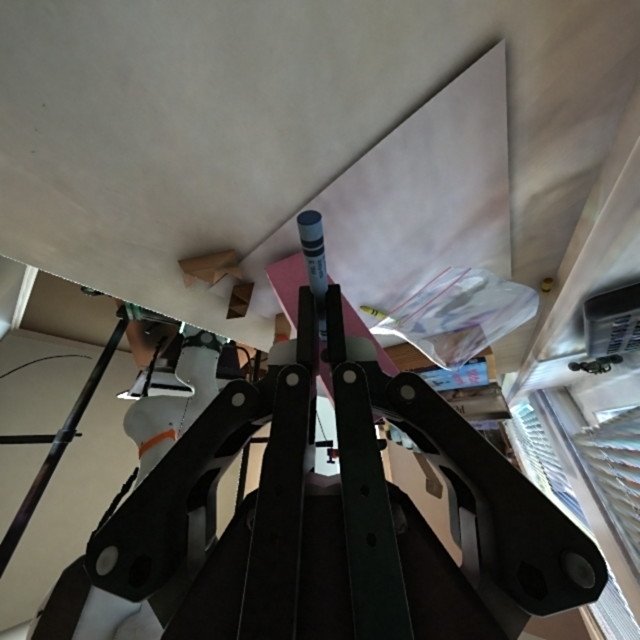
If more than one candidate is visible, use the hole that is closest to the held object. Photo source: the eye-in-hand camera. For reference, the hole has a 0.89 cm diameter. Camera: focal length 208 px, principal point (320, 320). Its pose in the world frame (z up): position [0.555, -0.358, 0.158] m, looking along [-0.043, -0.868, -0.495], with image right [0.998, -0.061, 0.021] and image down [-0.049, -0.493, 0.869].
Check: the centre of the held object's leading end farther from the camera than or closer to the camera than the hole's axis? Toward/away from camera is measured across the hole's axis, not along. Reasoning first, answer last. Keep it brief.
Leading end at (327, 343), hole at (328, 355)
Gap along the axis ≈ 3.7 mm
Pushed straight in, it lands at (327, 345)
Its miss has a component of 9.9 px farther from the camera
Scale that way ≈ 1.36 px/mm
Offset = 9.9 / 1.36 = 7.3 mm
So: farther

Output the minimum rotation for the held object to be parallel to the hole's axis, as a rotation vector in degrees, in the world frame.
[3, 0, -1]

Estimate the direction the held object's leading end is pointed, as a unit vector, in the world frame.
[0.03, -1.00, 0.05]

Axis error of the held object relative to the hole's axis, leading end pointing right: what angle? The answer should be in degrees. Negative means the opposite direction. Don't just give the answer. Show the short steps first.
Leading end at (327, 343)
50 mm back along its center line: (320, 298)
If it were straight, that would be at (321, 302)
The difference has a component of 0.8 px left
At about 2.08 px/mm, that's 0.8 / 2.08 = 0.4 mm
Its back end leans asin(0.4 / 50) = 0° that way
So: 0

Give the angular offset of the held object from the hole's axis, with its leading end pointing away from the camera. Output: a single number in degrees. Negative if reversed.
-3

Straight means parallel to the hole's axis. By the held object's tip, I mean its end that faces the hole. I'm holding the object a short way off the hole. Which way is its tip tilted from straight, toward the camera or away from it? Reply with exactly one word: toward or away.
toward

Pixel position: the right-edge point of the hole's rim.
(334, 354)

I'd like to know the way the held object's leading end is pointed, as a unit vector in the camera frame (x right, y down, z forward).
[0.09, 0.53, 0.84]

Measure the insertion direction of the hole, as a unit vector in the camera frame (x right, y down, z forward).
[0.08, 0.49, 0.87]
